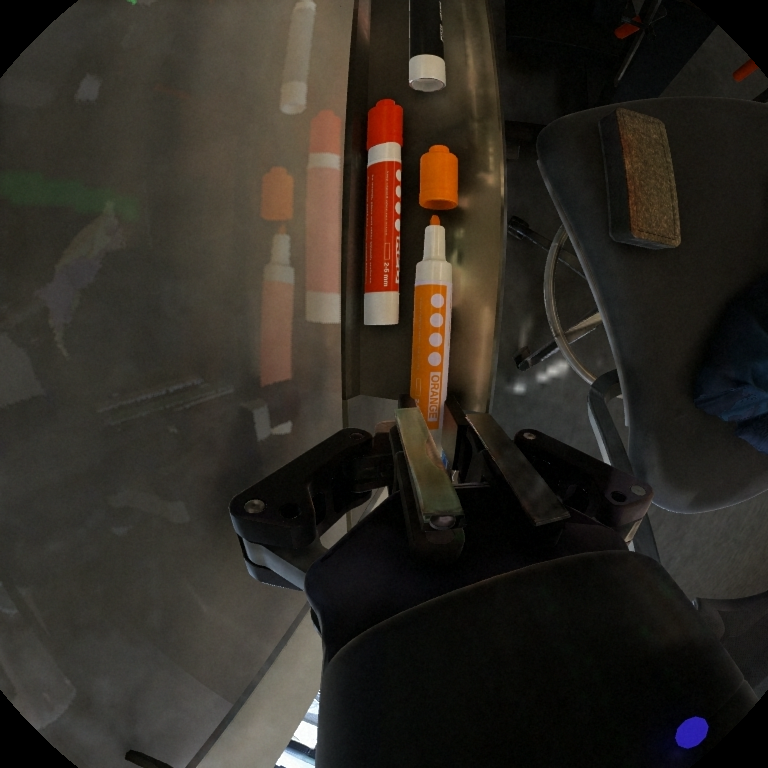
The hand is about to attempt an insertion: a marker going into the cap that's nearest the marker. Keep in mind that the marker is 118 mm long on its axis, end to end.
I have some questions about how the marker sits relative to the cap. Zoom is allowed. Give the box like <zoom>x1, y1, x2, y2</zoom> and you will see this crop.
<zoom>380, 180, 480, 280</zoom>
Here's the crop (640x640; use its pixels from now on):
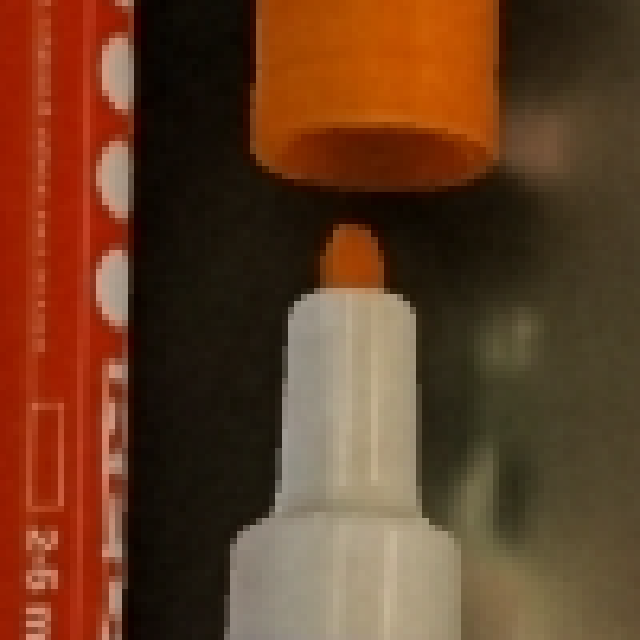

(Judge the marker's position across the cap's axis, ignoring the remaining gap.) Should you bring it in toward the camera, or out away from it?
In toward the camera

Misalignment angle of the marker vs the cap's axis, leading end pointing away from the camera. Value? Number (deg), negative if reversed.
6

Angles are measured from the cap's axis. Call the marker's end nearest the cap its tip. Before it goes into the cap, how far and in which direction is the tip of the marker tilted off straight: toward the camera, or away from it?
6° away from the camera
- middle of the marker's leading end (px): (353, 229)
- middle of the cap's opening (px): (374, 158)
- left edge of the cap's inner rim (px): (278, 155)
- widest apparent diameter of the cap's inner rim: 189 px
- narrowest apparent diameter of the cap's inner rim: 56 px
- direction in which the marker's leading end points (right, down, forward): [0.03, -0.99, -0.12]
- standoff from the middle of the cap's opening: 4.5 mm
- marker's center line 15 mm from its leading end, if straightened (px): (350, 419)
